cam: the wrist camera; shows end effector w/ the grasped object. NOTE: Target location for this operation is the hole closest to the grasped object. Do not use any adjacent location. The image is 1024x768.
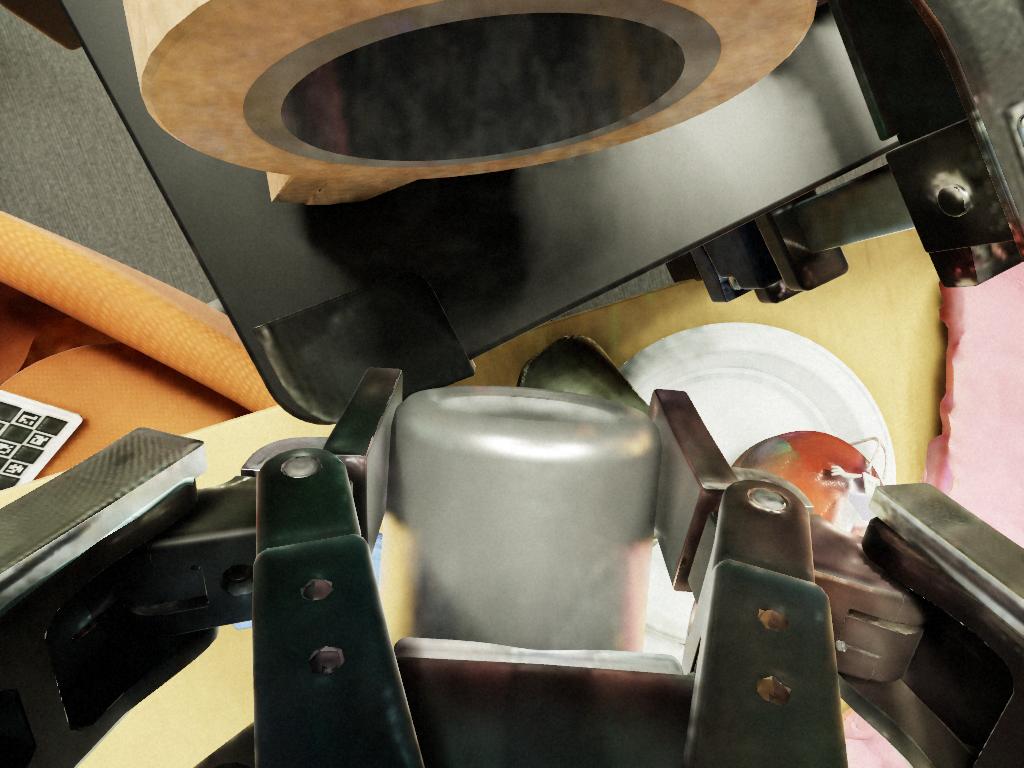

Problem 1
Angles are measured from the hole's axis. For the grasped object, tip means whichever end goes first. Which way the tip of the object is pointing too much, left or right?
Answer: It points too much to the right.

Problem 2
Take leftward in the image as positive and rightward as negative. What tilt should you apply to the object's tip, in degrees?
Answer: 12.4°

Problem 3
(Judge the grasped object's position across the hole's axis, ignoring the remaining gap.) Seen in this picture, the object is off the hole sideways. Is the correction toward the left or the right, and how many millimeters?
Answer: Toward the left, 0.7 mm

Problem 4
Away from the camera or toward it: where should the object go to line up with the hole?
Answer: Toward it

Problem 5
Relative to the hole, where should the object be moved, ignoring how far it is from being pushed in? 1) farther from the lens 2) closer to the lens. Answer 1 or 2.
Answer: 2

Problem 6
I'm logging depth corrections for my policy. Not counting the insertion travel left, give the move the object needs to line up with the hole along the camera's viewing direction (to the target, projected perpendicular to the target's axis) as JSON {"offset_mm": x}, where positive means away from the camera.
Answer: {"offset_mm": -23.4}
